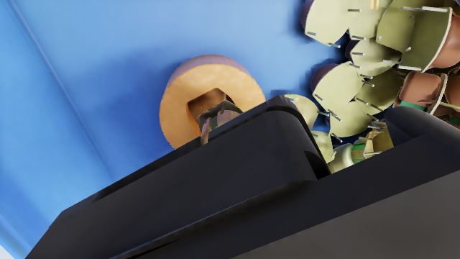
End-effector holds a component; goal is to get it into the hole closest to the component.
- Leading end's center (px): (226, 118)
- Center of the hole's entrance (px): (214, 118)
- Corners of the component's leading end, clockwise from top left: (200, 107), (225, 92), (250, 129), (227, 142)
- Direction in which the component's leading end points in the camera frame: [-0.02, -0.50, 0.87]
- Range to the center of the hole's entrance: 15.1 cm
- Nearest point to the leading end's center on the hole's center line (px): (214, 119)
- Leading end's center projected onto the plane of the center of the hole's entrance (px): (226, 117)

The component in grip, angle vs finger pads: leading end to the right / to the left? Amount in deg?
Hard to tell from this view: somewhere between 21.0 degrees left and 19.0 degrees right. A closer look or another angle would help.

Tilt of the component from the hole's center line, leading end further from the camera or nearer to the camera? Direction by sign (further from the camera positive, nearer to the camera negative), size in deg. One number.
-1.7

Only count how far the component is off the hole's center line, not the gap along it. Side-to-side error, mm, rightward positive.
6.9 mm

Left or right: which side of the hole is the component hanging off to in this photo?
right

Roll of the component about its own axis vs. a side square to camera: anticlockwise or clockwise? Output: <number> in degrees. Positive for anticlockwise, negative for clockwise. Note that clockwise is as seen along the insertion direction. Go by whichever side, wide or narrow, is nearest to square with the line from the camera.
31.7

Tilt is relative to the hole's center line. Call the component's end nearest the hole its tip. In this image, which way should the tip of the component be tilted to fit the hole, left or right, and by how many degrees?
Left, 6.3 degrees

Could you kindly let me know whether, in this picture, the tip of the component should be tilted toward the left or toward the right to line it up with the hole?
The tip should be tilted toward the left.
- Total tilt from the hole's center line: 6.5 degrees
